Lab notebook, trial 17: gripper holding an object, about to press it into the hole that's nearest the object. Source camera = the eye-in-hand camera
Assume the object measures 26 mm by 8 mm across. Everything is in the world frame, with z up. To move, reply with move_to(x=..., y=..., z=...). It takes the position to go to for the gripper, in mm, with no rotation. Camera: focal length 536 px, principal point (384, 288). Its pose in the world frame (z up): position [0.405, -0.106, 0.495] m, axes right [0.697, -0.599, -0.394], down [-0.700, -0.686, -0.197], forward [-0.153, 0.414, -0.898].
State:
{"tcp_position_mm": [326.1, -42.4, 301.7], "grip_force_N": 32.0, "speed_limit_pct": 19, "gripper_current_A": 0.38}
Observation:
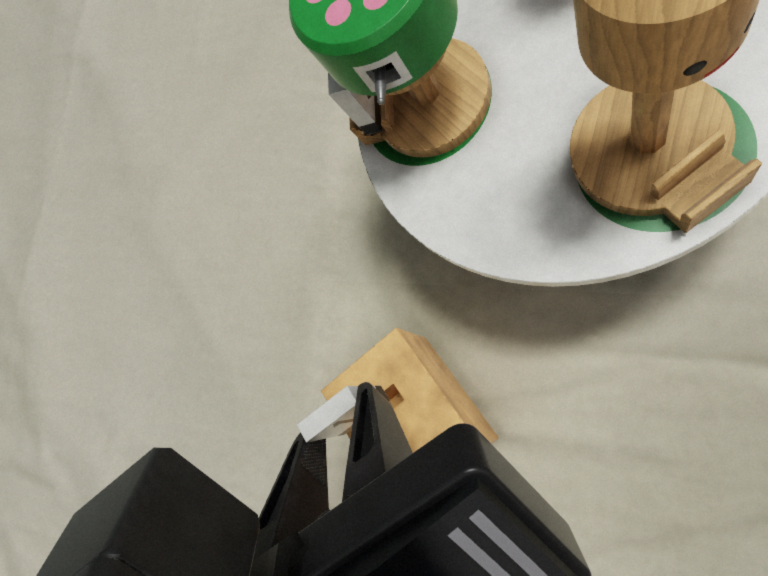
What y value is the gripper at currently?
-42.4
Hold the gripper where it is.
move_to(x=326.1, y=-42.4, z=301.7)
